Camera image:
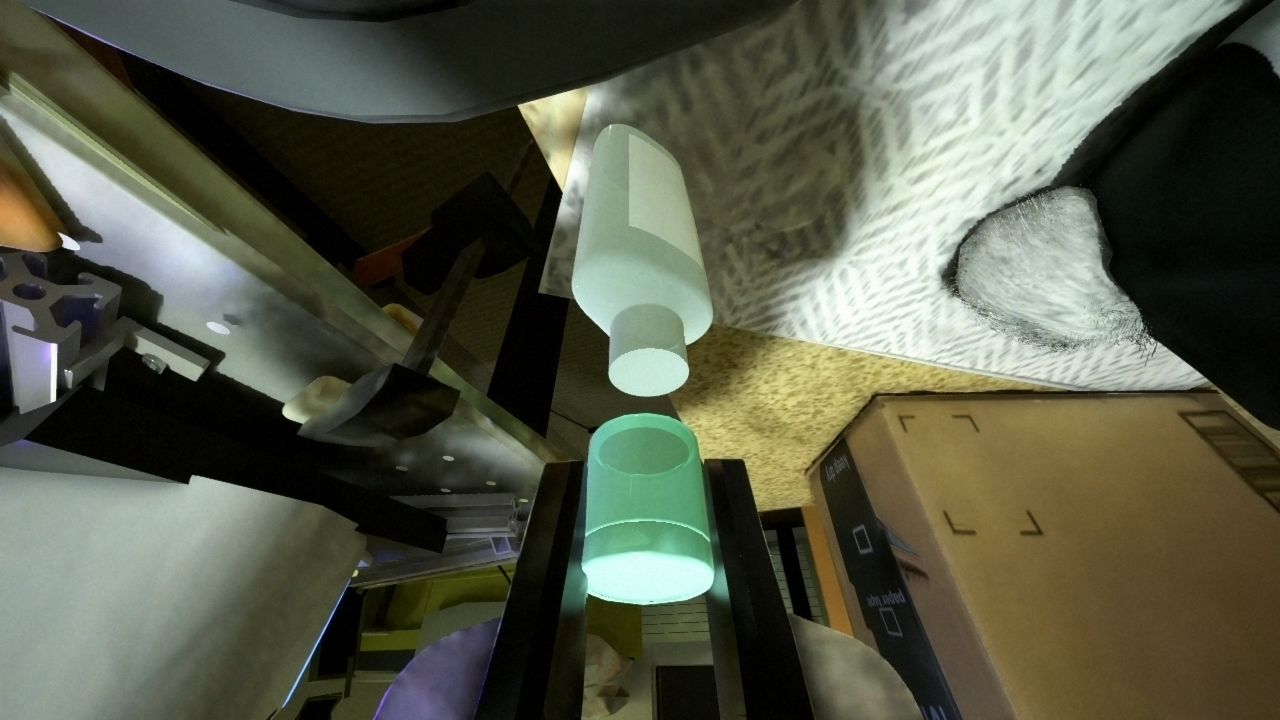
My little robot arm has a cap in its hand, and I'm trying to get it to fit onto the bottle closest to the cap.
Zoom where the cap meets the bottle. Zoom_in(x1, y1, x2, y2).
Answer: zoom_in(440, 290, 850, 700)
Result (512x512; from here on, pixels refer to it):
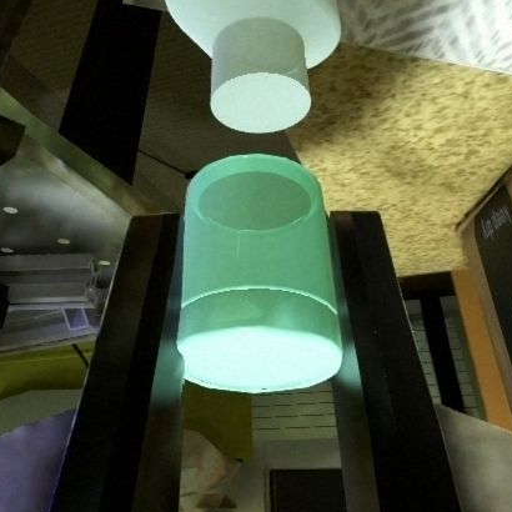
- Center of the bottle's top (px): x=260, y=105
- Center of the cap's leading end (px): x=254, y=196
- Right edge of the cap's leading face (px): x=322, y=195
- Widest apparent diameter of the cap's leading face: 135 px
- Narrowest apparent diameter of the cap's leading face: 80 px
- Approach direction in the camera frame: [-0.02, -0.78, 0.63]
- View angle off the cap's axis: 55 degrees
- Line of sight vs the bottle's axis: 53 degrees
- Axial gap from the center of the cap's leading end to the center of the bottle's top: 14 mm
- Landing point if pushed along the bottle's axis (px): x=252, y=126
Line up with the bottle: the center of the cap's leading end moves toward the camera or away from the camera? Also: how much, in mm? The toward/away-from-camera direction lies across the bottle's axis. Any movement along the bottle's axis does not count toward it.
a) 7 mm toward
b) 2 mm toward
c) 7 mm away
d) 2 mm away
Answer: a
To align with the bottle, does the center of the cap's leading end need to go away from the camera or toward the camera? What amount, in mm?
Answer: 7 mm toward
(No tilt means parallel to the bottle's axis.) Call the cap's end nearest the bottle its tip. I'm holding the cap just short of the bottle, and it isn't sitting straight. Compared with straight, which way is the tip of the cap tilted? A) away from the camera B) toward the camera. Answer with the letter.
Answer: A
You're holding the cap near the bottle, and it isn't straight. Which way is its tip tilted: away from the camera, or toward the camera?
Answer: away
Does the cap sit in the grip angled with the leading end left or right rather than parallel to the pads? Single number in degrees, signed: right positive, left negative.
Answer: 0
